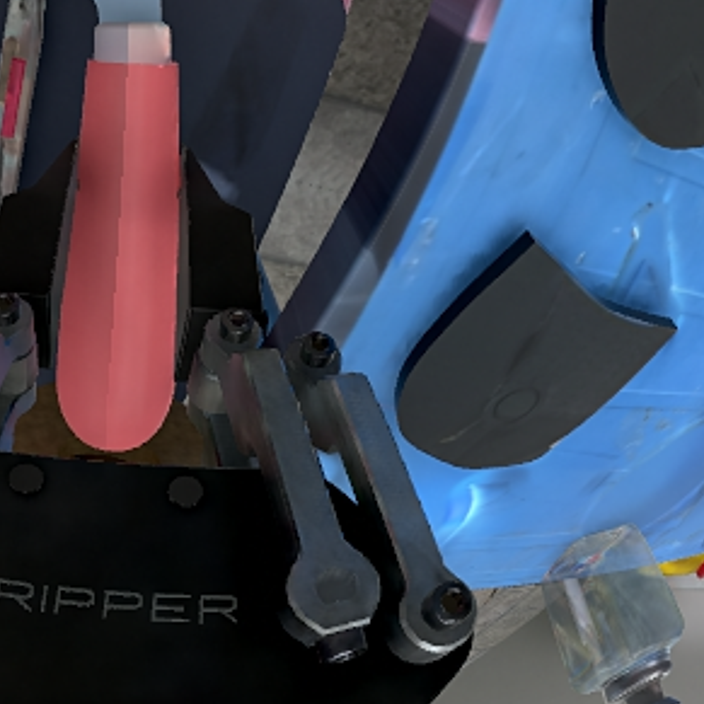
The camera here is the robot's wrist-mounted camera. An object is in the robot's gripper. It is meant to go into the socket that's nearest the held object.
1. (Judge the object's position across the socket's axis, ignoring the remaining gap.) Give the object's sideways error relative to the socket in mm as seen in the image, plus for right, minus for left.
-1.9 mm
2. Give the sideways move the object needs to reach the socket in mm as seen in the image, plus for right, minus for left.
+1.9 mm
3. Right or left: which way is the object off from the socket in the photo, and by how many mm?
Left, 1.9 mm
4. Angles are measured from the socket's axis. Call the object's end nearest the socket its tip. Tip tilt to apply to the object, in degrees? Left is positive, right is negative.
+10°
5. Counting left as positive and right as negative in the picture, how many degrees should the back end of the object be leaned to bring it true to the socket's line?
-10°
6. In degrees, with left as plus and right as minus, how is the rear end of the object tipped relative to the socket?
+10°
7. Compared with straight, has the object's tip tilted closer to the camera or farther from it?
Closer to the camera.
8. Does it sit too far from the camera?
Yes.
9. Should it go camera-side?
Yes.
